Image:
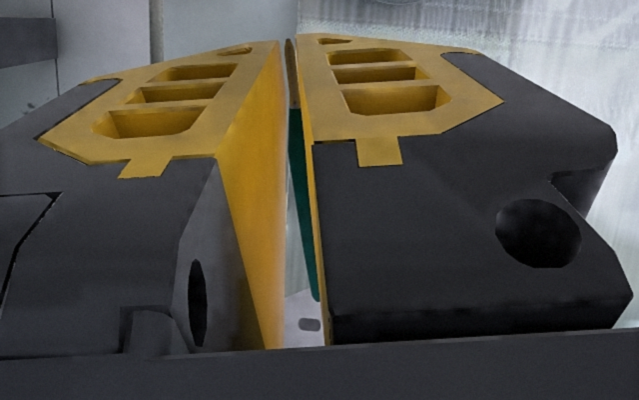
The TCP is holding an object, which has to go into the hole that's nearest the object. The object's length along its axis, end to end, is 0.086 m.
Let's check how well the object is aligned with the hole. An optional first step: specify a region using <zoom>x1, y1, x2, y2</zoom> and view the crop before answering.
<zoom>260, 230, 390, 360</zoom>
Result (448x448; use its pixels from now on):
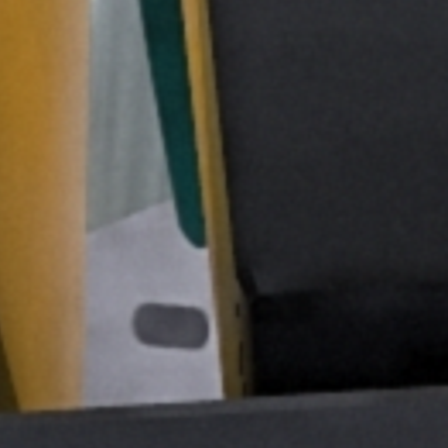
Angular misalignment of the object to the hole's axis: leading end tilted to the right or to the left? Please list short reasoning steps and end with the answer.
Leading end at (201, 240)
20 mm back along its center line: (184, 99)
If it were straight, that would be at (251, 104)
The difference has a component of 65.0 px to the left
At about 12.61 px/mm, that's 65.0 / 12.61 = 5.2 mm
Its rear end leans asin(5.2 / 20) = 15° that way, so its leading end points to the right
Final answer: Right
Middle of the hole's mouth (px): (172, 326)
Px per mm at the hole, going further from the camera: 9.5
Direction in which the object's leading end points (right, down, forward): [0.07, 0.69, 0.72]
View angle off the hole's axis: 32 deg
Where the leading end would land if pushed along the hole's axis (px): (170, 325)
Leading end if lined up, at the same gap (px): (203, 241)
